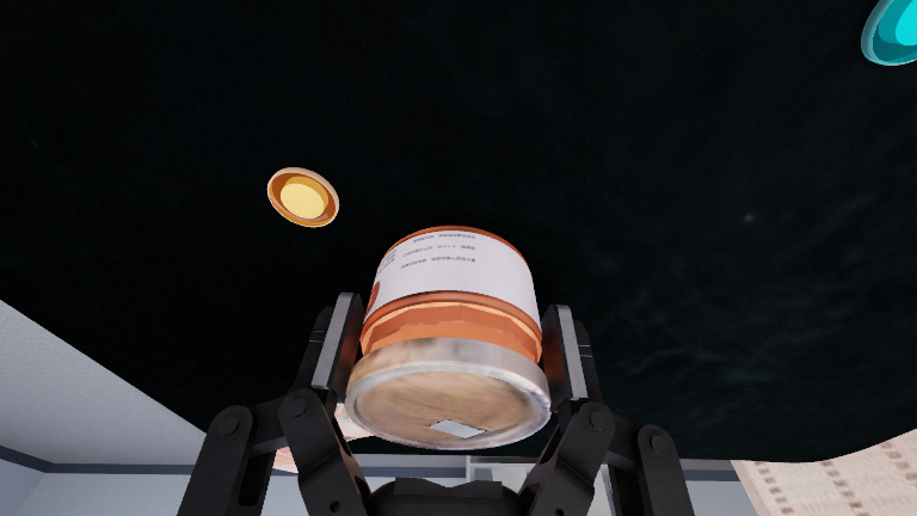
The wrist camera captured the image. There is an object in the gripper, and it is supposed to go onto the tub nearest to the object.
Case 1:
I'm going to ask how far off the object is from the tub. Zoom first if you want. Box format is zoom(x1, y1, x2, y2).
zoom(250, 170, 580, 500)
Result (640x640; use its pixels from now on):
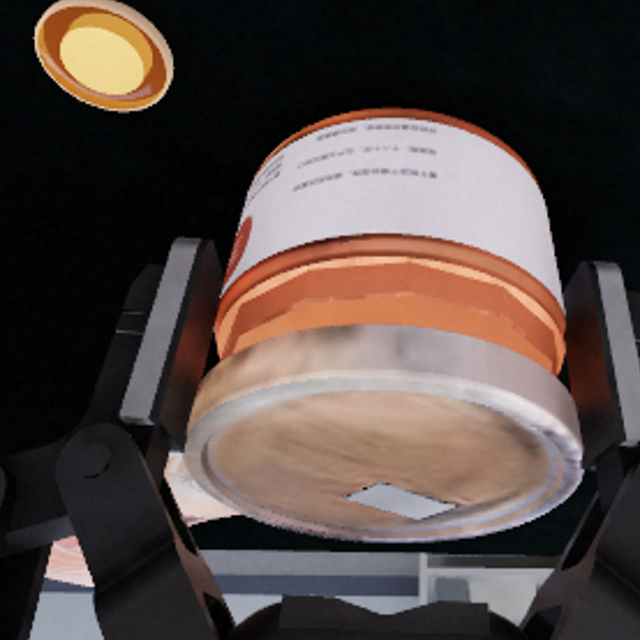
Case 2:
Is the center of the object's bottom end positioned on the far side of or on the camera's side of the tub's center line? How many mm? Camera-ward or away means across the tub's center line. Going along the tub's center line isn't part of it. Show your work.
Leading end at [385, 429], tub at [389, 391]
Gap along the axis ≈ 6.9 mm
Pushed straight on, it lands at [386, 400]
Its miss has a component of 9.1 px away from the camera
Scale that way ≈ 2.06 px/mm
Offset = 9.1 / 2.06 = 4.4 mm
So: Far side, 4.4 mm
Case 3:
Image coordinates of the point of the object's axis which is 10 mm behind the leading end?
[383, 474]
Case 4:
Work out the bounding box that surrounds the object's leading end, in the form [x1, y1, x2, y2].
[193, 323, 577, 500]
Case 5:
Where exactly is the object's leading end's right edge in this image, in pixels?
[573, 437]
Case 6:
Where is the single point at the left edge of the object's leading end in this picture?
[196, 422]
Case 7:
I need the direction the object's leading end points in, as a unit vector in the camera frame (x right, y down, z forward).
[0.02, -0.69, 0.73]
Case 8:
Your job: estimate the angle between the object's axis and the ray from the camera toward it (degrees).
65 deg
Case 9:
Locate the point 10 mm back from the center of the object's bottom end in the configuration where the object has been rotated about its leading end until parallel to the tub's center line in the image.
[383, 475]
